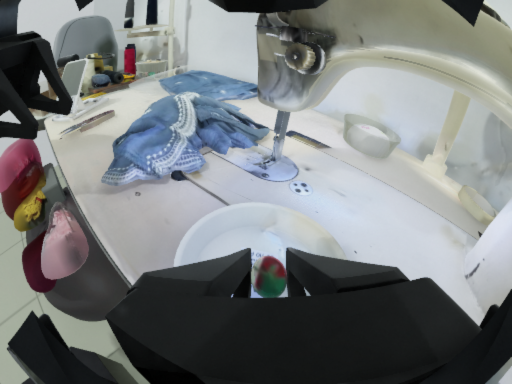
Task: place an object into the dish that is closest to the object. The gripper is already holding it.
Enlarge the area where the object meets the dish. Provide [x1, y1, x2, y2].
[130, 94, 420, 384]
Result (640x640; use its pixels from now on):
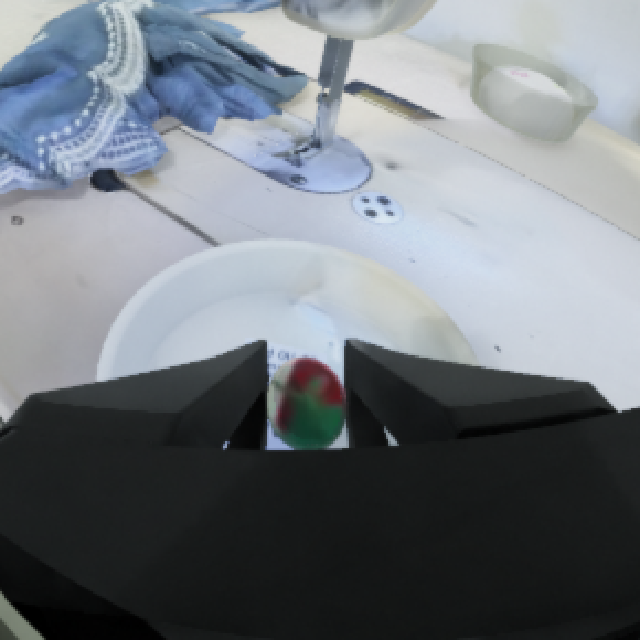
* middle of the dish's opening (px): (306, 375)
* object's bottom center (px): (306, 409)
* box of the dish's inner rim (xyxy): [111, 245, 481, 563]
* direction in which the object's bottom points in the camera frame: [0.05, 0.70, 0.72]
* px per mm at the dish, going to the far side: 3.0
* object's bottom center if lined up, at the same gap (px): (308, 368)
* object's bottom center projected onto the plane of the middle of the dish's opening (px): (303, 415)

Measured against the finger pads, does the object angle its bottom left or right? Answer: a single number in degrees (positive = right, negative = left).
+0.4

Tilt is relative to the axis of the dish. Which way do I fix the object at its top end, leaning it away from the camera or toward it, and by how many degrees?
Away from the camera, 10.8°

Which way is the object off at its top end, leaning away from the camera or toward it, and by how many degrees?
Toward the camera, 10.8°

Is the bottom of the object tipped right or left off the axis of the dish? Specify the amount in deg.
8.3 deg right

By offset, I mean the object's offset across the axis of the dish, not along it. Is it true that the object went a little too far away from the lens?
No

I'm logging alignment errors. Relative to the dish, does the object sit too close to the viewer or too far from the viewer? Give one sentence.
It sits too close to the viewer.
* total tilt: 13.6 deg
